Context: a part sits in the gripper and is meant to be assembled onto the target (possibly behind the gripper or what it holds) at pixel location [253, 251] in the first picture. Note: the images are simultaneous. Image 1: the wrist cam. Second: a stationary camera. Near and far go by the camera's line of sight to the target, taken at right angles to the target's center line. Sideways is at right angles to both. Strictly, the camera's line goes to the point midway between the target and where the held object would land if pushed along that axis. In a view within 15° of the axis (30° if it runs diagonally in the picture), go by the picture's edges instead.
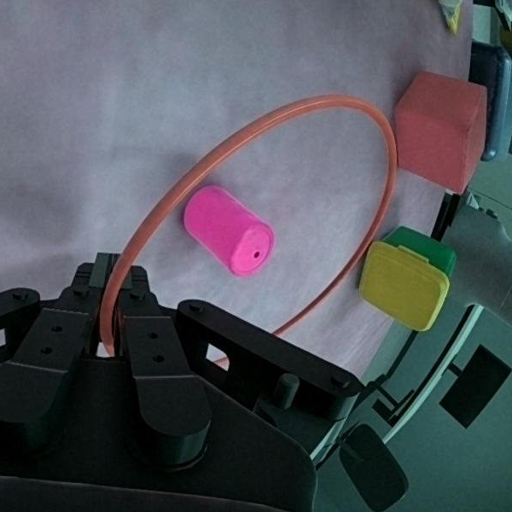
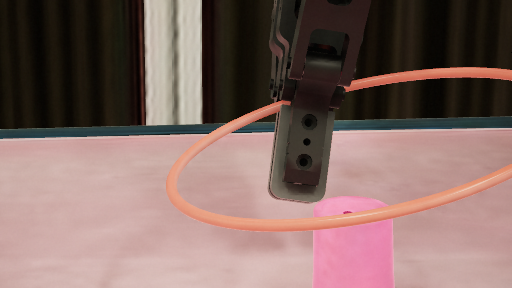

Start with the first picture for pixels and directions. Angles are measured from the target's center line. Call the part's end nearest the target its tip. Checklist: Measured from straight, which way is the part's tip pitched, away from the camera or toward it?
The tip is pitched 7° toward the camera.
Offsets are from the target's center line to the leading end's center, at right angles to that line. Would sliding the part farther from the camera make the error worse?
No
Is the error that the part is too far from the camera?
No
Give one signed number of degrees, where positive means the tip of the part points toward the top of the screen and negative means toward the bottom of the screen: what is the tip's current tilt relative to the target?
11
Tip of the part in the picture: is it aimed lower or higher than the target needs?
higher
